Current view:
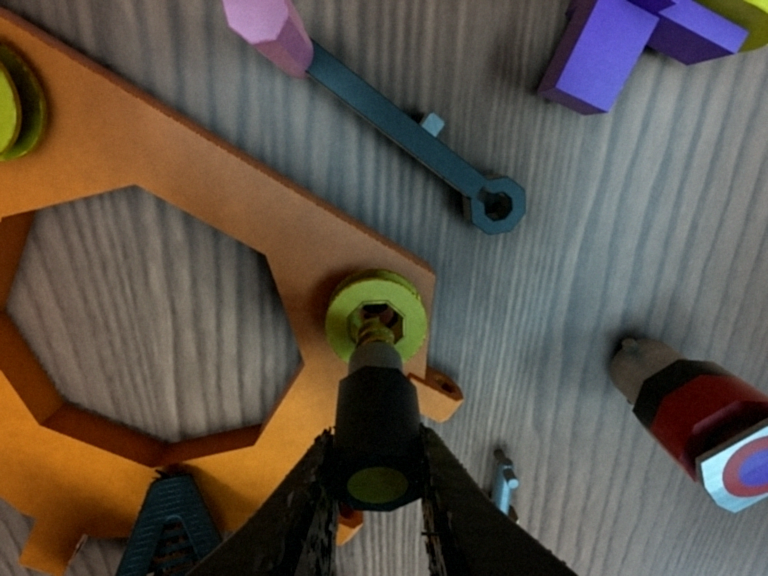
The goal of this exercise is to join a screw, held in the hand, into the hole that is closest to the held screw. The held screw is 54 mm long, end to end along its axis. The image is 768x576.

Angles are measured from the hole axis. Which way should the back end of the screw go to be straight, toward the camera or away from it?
Toward the camera, by 10.6°.

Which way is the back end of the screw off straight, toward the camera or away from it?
Away from the camera, by 10.6°.

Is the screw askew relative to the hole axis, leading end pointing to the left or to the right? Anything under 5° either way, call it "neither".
neither

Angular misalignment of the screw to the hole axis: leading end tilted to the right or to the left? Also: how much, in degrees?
1.1° right

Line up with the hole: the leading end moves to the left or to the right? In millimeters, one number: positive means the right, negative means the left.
1
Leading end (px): (374, 330)
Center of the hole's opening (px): (376, 328)
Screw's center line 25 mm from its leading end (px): (375, 386)
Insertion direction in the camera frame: [-0.05, -0.36, 0.93]
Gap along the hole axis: 2 mm
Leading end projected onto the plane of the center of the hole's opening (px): (374, 328)
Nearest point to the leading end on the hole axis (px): (376, 330)
